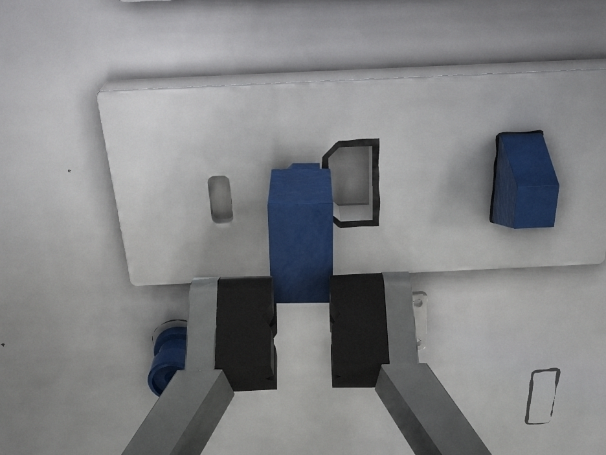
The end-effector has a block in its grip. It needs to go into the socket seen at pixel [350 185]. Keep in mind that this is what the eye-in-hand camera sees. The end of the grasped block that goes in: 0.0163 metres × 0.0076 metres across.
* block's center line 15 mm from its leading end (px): [301, 230]
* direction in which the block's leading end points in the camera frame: [-0.02, -0.44, 0.90]
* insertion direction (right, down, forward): [-0.03, -0.46, 0.89]
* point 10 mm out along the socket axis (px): [354, 205]
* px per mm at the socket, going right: 4.5
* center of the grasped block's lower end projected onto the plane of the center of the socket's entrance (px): [301, 184]
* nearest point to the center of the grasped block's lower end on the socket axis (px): [353, 199]
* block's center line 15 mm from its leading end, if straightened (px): [302, 231]
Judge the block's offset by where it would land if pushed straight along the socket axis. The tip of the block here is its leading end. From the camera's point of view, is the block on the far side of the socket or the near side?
The near side
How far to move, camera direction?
1.5 mm away from the camera.
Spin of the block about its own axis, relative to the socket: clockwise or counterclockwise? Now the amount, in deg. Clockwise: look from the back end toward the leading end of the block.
1.5° clockwise
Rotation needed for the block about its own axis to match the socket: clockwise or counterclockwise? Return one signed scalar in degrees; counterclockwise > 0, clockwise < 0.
1.5
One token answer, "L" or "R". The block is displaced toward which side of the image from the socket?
L
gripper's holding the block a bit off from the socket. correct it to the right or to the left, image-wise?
to the right
